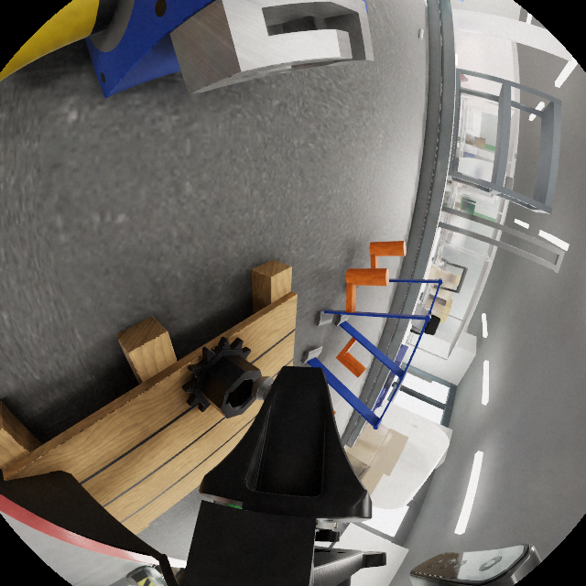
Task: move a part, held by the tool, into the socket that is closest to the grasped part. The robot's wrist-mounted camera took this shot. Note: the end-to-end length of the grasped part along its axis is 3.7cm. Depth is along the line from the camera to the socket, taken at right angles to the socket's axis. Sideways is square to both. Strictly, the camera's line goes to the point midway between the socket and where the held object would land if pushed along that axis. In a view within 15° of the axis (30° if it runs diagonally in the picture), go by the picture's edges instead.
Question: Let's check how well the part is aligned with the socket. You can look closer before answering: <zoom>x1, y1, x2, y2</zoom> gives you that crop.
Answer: <zoom>180, 320, 290, 430</zoom>
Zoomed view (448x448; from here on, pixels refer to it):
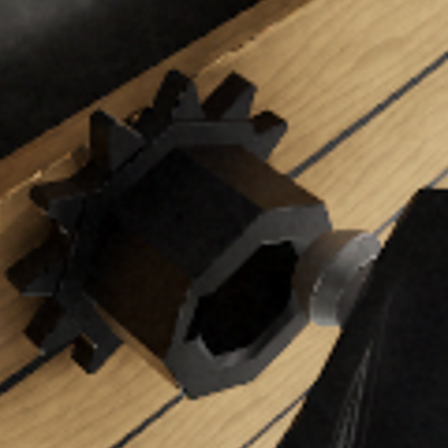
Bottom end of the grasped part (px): [316, 261]
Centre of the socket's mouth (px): [250, 305]
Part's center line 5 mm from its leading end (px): [342, 277]
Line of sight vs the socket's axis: 62 degrees
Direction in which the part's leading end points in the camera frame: [-0.81, -0.32, 0.50]
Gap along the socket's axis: 6.3 mm
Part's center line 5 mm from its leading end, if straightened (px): [341, 278]
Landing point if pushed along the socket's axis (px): [286, 240]
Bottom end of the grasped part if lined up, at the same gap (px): [279, 327]
